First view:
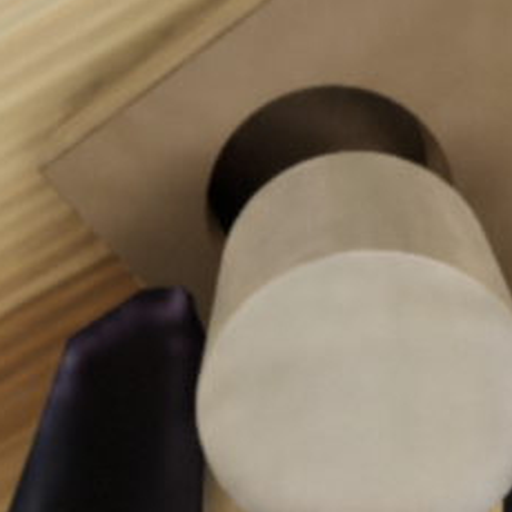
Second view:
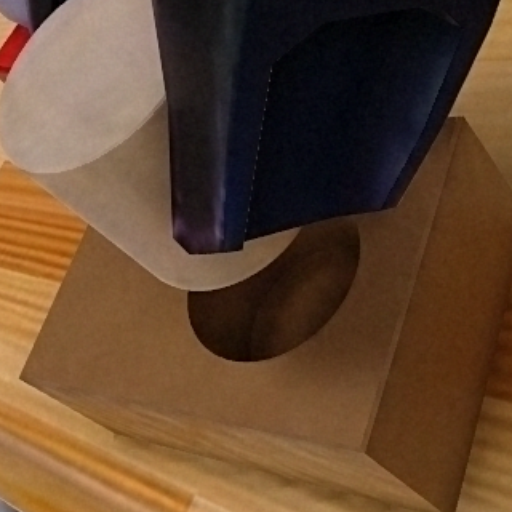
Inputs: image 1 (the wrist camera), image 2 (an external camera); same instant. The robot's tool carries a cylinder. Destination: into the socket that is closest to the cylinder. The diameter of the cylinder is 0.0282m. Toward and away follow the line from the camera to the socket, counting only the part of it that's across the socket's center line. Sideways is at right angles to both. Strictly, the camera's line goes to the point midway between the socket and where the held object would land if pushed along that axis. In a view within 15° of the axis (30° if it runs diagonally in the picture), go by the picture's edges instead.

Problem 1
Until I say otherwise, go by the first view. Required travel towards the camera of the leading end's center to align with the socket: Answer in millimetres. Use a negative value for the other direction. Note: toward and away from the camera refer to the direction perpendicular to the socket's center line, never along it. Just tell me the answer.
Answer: 3.3
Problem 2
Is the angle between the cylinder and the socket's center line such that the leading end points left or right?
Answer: right
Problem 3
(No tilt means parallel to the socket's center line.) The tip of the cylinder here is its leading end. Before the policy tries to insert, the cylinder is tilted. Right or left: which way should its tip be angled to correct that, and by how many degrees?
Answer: Left, 5.4 degrees
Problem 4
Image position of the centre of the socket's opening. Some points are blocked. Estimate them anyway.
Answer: [333, 211]
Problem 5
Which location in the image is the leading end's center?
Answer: [358, 282]
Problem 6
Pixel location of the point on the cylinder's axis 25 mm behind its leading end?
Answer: [370, 388]
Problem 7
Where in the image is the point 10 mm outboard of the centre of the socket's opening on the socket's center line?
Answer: [344, 238]
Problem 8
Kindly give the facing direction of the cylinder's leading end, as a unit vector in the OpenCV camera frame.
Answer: [-0.11, -0.42, 0.90]
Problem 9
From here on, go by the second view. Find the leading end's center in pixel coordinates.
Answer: [224, 197]
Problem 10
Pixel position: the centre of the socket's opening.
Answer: [268, 270]
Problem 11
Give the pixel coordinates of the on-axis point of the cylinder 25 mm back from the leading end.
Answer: [115, 88]
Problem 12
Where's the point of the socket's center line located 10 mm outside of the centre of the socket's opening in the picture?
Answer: [230, 235]
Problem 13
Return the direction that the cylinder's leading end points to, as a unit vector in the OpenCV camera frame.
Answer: [0.56, 0.46, 0.69]
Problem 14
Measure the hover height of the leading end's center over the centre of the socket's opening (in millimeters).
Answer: 15.0 mm
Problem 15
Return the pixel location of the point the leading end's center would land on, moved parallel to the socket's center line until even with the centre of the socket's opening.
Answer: [282, 251]
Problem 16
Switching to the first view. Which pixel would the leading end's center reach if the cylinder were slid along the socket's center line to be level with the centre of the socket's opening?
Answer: [340, 238]
